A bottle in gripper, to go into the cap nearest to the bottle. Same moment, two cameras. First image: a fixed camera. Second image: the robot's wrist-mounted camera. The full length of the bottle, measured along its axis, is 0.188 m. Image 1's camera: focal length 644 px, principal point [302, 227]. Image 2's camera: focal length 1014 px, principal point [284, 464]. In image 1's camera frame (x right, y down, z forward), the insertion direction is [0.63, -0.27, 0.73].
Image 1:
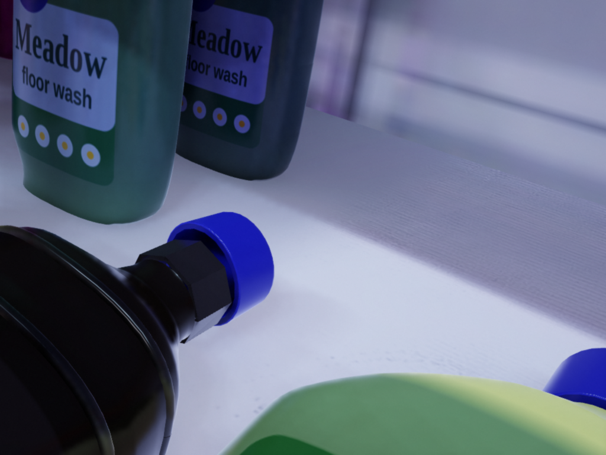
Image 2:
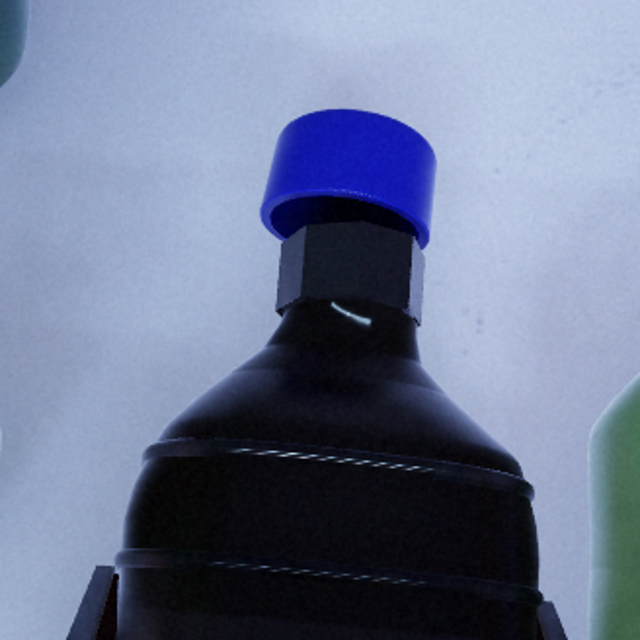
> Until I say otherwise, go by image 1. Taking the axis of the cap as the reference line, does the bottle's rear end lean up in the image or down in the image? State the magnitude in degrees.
down, 3°

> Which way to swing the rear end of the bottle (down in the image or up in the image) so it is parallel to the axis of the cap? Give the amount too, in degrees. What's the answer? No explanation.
up, 3°
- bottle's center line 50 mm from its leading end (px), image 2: [331, 511]
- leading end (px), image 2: [353, 249]

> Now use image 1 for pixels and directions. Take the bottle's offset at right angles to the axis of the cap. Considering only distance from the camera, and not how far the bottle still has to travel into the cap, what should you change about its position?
Move it farther from the camera

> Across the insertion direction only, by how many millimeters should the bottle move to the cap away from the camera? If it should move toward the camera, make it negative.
+2.1 mm
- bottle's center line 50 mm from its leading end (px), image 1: [45, 358]

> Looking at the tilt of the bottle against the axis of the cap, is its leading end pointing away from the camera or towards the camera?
away

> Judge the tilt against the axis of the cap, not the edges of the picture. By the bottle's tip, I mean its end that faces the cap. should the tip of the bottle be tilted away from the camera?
no
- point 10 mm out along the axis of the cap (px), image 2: [335, 279]
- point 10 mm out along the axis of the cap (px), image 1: [174, 286]
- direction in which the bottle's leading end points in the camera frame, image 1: [0.57, -0.29, 0.77]
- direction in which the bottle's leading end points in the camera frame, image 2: [0.09, -0.98, 0.17]
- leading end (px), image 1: [196, 281]
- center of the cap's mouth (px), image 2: [343, 229]
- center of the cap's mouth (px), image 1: [200, 275]
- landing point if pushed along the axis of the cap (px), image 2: [356, 231]
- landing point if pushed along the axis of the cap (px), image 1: [206, 277]
